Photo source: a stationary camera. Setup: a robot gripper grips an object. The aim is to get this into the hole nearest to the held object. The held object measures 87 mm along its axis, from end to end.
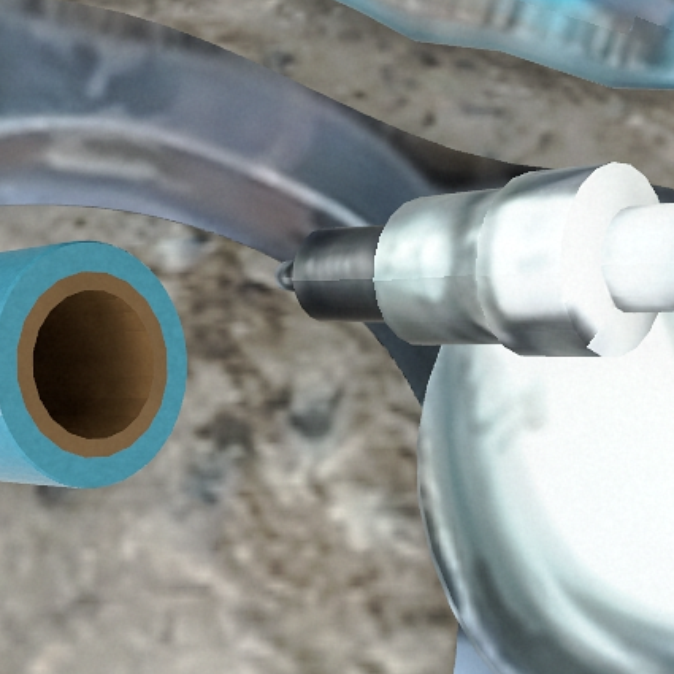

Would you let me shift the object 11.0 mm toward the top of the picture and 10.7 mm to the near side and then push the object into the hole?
Not yet. That move goes the wrong way. Move the object 11.0 mm toward the bottom of the picture and 10.7 mm to the near side. Then guide it straight in.
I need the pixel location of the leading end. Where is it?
(284, 276)
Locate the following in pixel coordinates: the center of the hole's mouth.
(95, 364)
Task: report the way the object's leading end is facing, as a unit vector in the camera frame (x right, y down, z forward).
[-0.65, -0.05, 0.76]
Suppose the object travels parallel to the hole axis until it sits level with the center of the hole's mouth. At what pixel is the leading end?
(145, 289)
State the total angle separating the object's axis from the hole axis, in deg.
3
